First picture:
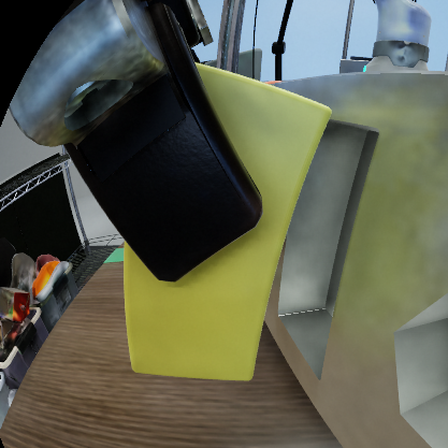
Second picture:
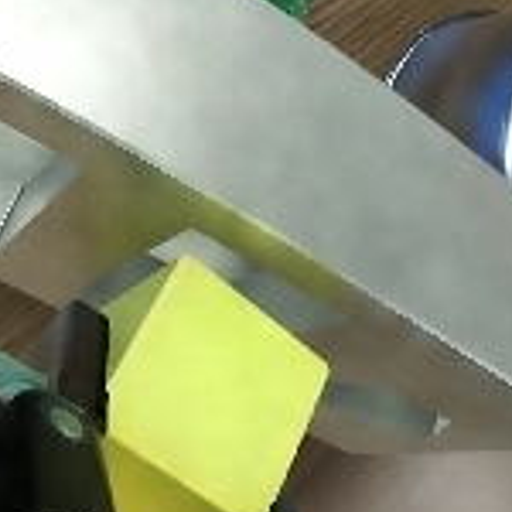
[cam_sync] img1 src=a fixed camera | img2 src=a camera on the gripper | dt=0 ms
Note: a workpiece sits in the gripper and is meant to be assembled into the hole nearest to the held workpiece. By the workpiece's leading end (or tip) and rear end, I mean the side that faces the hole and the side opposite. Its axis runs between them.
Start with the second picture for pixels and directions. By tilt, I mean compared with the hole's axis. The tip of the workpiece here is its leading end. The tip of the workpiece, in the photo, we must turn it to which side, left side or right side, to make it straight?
left
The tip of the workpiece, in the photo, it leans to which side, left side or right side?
right
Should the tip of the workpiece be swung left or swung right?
It should be swung left.
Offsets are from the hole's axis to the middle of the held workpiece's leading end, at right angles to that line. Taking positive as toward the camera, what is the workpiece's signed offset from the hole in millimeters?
+2 mm
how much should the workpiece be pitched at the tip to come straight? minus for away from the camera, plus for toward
+11°
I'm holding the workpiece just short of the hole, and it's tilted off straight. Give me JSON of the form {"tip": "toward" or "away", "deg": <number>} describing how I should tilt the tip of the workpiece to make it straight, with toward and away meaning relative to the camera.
{"tip": "toward", "deg": 11}
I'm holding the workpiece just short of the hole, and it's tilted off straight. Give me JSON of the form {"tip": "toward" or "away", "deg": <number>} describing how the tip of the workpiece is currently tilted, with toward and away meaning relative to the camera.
{"tip": "away", "deg": 11}
